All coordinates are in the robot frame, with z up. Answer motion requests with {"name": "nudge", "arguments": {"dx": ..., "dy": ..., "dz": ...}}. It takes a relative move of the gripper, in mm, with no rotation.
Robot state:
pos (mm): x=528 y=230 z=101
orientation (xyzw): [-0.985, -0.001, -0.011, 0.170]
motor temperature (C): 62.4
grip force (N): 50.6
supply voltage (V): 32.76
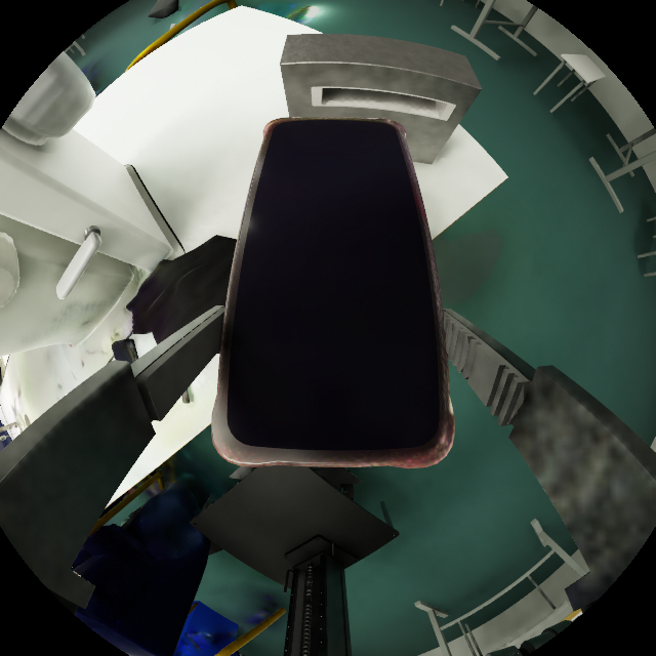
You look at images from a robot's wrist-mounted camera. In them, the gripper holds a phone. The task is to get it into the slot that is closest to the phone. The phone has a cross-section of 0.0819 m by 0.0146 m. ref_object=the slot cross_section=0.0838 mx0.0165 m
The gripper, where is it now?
x=528 y=230 z=101
